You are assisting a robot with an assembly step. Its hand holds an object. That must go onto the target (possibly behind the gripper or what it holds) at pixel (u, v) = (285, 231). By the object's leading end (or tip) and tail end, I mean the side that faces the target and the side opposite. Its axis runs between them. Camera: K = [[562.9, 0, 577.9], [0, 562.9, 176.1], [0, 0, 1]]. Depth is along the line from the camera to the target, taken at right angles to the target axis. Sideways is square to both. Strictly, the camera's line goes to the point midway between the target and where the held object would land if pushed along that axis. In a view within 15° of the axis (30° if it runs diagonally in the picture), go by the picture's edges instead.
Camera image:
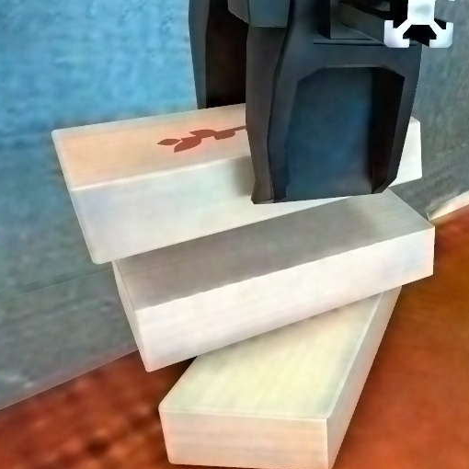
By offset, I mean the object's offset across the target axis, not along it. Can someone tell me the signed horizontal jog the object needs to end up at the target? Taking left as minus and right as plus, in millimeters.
+4 mm

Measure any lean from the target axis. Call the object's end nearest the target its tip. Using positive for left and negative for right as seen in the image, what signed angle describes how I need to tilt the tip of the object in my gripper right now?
4°

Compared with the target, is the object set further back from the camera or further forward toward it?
Further forward
